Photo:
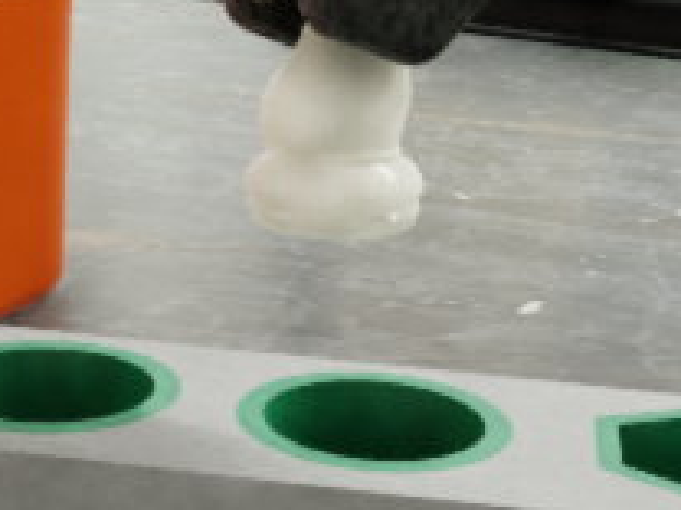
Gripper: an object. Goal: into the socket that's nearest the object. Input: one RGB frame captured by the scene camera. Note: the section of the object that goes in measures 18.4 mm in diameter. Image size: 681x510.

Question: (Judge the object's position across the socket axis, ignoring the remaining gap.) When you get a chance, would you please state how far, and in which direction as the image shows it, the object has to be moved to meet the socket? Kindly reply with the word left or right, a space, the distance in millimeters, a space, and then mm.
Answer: right 6 mm
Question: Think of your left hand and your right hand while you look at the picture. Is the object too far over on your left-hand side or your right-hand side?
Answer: It's too far over on the left-hand side.
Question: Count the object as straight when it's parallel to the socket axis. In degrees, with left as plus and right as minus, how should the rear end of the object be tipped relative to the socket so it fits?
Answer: -2°
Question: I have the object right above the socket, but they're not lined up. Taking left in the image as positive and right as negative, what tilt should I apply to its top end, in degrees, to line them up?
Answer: -2°
